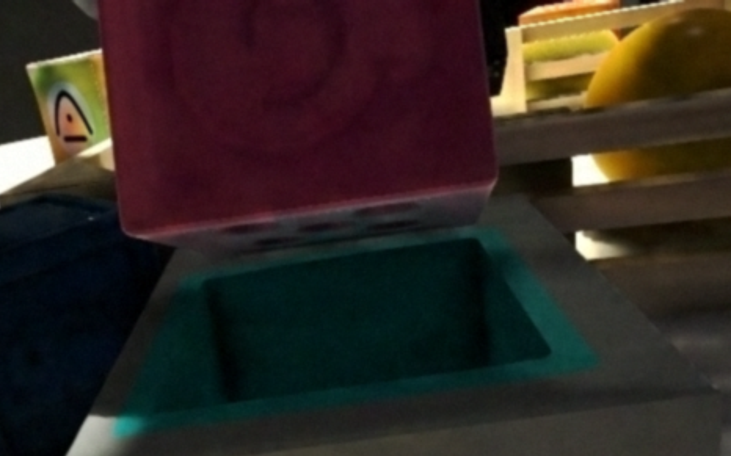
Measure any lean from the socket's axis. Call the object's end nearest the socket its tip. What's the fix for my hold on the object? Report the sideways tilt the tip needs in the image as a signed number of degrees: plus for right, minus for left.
2.7°
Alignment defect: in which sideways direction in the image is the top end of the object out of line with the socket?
Right
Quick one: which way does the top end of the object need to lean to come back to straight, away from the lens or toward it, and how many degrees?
Toward the lens, 22.7°
